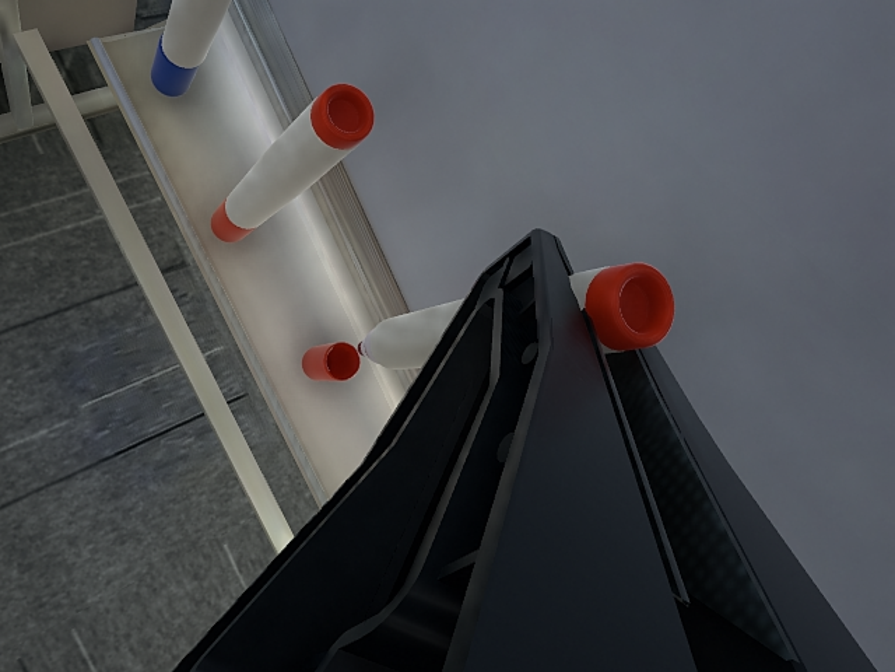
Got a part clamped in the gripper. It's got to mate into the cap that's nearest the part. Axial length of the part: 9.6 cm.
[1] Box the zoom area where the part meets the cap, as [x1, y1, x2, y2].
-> [200, 240, 410, 450]
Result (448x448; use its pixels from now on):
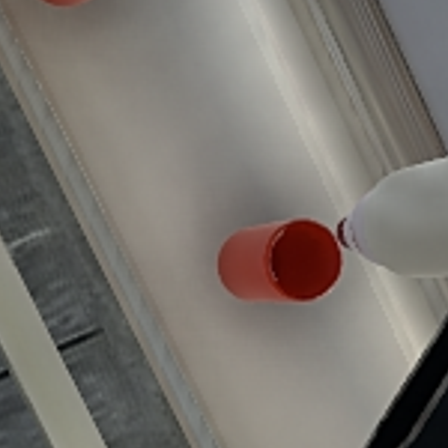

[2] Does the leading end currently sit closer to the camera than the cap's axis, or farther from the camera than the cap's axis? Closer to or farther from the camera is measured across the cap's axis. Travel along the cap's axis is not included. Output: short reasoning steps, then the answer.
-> Leading end at [343, 233], cap at [304, 260]
Gap along the axis ≈ 30.3 mm
Pushed straight in, it lands at [260, 242]
Its miss has a component of 41.8 px closer to the camera
Scale that way ≈ 7.54 px/mm
Offset = 41.8 / 7.54 = 5.5 mm
So: Closer

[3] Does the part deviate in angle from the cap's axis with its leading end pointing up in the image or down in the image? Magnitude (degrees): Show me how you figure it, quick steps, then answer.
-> Leading end at [343, 233]
20 mm back along its center line: [413, 222]
If it were straight, that would be at [413, 226]
The difference has a component of 3.5 px up in the image
At about 10.2 px/mm, that's 3.5 / 10.2 = 0.3 mm
Its rear end leans asin(0.3 / 20) = 1° that way, so its leading end points down in the image
So: 1° down
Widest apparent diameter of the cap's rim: 70 px
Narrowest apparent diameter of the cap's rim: 66 px
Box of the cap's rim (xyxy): [270, 225, 337, 294]
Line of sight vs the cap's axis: 19°
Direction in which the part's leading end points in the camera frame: [-0.45, 0.07, 0.89]
